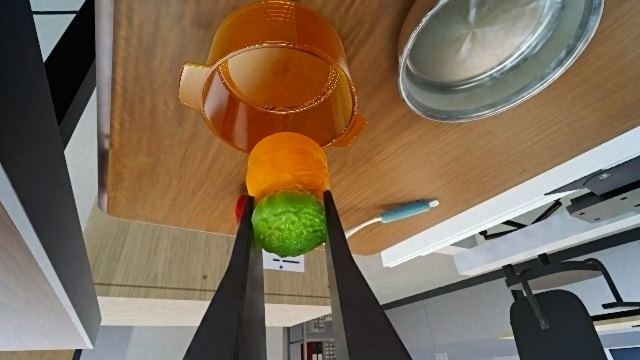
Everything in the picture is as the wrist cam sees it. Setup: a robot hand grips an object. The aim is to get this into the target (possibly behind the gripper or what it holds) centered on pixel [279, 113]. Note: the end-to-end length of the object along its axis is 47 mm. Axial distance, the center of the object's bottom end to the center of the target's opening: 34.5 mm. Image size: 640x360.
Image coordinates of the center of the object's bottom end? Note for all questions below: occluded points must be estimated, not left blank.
(288, 165)
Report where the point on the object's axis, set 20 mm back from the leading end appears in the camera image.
(288, 192)
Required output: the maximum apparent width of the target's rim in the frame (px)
150
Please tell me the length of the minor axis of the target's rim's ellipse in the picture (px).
108
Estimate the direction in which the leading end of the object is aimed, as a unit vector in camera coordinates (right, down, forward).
[-0.08, -0.62, 0.78]
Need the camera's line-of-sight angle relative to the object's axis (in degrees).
35
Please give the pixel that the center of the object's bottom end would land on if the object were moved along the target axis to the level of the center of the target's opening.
(287, 113)
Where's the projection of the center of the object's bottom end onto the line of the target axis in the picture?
(279, 165)
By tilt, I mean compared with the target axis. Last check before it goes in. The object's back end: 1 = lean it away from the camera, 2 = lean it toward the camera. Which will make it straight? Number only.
1
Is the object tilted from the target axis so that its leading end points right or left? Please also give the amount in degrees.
1° right
